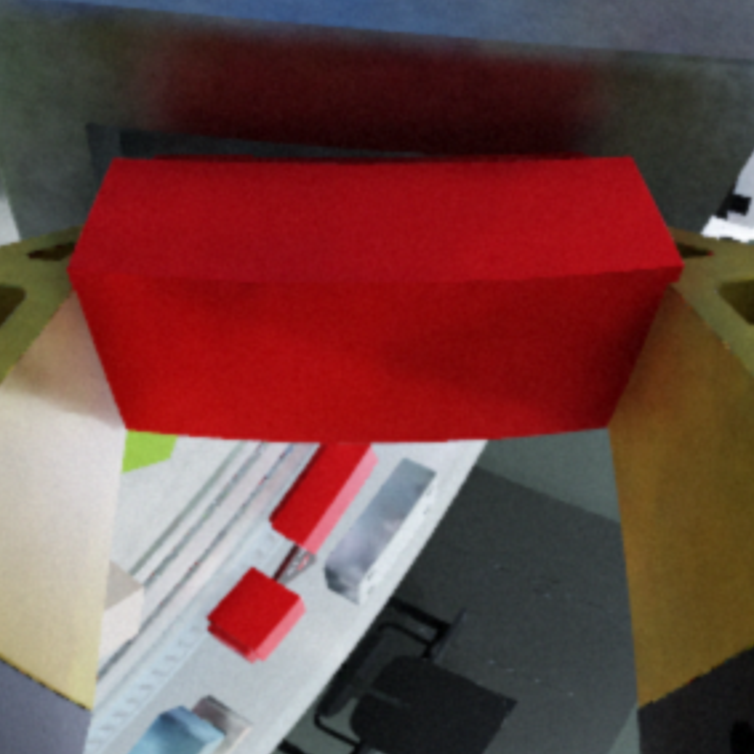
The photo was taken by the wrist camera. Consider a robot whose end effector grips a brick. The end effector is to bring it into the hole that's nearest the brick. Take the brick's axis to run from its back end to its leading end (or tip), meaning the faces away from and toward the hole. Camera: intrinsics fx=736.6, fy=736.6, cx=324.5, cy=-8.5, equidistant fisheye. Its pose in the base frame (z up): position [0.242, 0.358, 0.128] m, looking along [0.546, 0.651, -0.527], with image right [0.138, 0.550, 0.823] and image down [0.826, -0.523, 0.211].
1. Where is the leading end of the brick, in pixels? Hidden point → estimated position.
x=371, y=232
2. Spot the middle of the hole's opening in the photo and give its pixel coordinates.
x=321, y=225
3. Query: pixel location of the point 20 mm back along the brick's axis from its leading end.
x=374, y=348
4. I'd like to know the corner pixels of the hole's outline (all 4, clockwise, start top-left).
x=84, y=122, x=571, y=160, x=507, y=293, x=110, y=265
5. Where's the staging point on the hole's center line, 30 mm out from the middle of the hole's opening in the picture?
x=317, y=418
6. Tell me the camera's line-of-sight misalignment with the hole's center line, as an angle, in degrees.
51.7°
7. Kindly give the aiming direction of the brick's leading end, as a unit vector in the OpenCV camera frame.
[0.03, -0.42, 0.91]
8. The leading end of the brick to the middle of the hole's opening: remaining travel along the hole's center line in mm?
4 mm
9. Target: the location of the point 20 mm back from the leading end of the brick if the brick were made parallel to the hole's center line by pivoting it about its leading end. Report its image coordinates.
x=376, y=362
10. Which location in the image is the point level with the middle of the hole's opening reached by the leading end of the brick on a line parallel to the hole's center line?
x=370, y=210
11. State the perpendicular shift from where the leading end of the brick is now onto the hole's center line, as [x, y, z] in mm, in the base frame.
[2.5, -4.0, -6.1]
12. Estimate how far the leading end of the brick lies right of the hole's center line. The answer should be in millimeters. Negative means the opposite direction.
7
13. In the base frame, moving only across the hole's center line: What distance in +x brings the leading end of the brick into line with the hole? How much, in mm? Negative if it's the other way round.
3
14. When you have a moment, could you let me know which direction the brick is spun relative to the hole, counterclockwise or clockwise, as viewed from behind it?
Counterclockwise
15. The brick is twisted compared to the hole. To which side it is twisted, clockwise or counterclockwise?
Counterclockwise
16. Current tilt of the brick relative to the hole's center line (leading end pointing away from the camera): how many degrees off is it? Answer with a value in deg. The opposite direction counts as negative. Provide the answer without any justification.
8.9
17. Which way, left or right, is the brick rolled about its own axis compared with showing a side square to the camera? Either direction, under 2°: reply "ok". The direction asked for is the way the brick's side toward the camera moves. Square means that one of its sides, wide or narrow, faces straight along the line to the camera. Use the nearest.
right
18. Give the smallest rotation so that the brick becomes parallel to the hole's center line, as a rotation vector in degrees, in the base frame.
[0, 5, 7]
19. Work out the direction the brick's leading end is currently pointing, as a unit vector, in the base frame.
[0.16, 0.82, -0.54]
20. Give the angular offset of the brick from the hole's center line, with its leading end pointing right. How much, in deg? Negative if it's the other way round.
0.7
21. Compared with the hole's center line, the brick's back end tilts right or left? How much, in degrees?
left, 0.7°
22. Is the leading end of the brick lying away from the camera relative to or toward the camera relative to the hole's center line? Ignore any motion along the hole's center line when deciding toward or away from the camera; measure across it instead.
toward
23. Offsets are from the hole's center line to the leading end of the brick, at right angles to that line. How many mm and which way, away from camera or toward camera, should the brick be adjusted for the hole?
3 mm away from the camera.
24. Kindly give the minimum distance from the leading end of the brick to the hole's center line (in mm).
8 mm
